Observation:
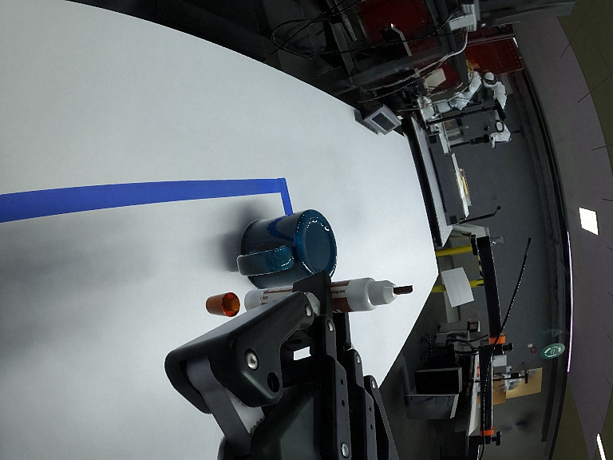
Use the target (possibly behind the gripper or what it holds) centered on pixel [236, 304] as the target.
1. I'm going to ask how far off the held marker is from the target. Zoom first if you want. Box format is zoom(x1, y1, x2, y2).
zoom(200, 250, 300, 350)
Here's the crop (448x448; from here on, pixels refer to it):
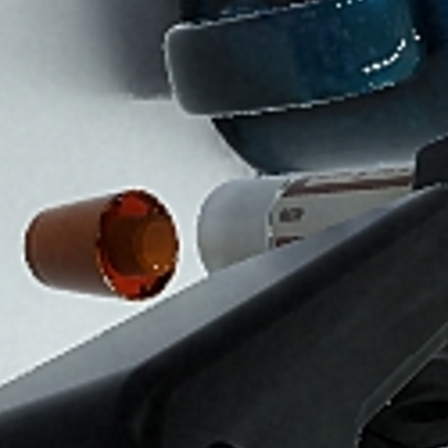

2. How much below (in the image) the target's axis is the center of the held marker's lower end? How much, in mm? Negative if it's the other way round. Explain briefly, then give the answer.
Leading end at (240, 236), target at (160, 244)
Gap along the axis ≈ 18.7 mm
Pushed straight on, it lands at (158, 240)
Its miss has a component of 4.1 px up in the image
Scale that way ≈ 6.07 px/mm
Offset = 4.1 / 6.07 = 0.7 mm
=> -0.7
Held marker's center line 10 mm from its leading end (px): (283, 234)
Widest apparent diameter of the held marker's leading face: 115 px
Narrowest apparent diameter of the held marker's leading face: 87 px
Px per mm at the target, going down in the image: 6.1
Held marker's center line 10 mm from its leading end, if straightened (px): (287, 234)
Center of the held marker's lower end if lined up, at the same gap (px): (242, 240)
